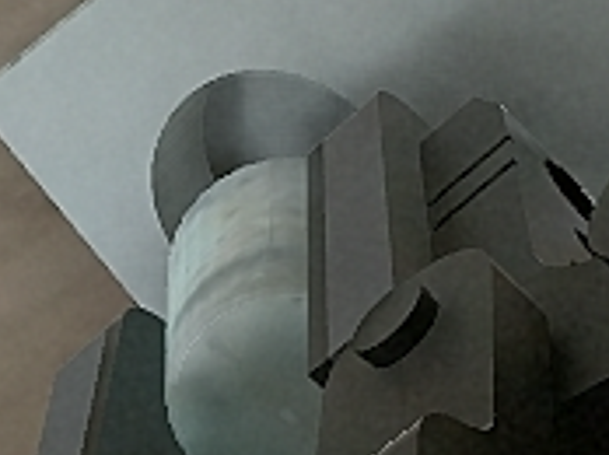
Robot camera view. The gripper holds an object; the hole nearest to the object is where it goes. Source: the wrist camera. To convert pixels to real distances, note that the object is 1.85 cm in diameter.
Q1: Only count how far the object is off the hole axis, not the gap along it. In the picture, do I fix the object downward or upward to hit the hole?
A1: Fix it upward in the picture.

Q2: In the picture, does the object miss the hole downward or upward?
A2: It misses downward in the picture.

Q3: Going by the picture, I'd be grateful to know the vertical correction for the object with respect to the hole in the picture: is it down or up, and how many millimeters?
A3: Up, 3 mm

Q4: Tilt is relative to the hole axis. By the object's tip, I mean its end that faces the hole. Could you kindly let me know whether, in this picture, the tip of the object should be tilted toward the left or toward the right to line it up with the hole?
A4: The tip should be tilted toward the right.

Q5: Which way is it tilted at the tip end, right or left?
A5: left

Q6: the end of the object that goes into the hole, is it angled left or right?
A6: left

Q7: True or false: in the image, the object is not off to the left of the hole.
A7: True

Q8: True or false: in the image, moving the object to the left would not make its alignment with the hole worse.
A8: True
